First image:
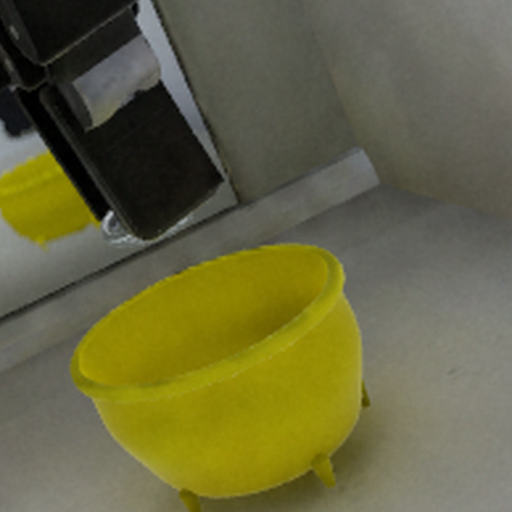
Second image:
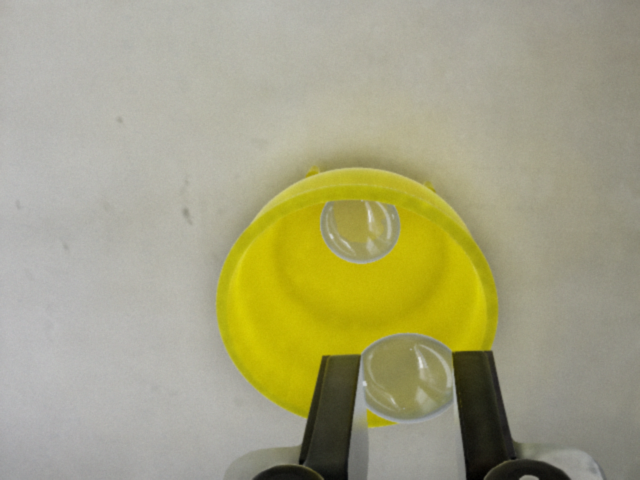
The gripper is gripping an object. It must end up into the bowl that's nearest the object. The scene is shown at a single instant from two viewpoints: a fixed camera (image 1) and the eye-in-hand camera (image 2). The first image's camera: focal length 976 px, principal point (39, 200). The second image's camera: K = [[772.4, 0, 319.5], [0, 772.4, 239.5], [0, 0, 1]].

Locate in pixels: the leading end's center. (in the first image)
(151, 234)

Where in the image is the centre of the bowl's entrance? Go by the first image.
(199, 311)

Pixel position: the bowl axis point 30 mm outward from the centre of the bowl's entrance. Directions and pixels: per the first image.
(140, 182)

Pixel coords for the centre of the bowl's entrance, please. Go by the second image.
(354, 319)

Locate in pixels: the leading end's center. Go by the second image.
(407, 366)

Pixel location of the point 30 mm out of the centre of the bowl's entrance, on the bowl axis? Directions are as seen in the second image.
(346, 414)

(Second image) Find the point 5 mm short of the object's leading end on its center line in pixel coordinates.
(407, 385)

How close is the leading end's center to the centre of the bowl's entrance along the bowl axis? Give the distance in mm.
16 mm

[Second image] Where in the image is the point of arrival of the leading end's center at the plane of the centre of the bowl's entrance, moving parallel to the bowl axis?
(405, 318)

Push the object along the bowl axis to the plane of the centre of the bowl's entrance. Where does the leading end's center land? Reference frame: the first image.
(181, 300)

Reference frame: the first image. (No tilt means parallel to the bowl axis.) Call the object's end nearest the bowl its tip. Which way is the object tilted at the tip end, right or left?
Left

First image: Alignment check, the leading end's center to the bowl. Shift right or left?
Right

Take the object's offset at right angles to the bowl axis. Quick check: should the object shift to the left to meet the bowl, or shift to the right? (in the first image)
It should shift to the right.

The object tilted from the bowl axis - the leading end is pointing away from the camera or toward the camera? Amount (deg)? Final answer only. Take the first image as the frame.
Toward, 1 degree

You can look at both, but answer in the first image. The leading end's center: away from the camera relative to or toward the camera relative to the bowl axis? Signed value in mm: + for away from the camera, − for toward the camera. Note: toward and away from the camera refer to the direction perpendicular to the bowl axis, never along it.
10

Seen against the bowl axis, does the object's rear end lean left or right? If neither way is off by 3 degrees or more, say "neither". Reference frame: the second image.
neither

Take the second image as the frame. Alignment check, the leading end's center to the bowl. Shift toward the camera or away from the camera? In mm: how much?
Away, 1 mm
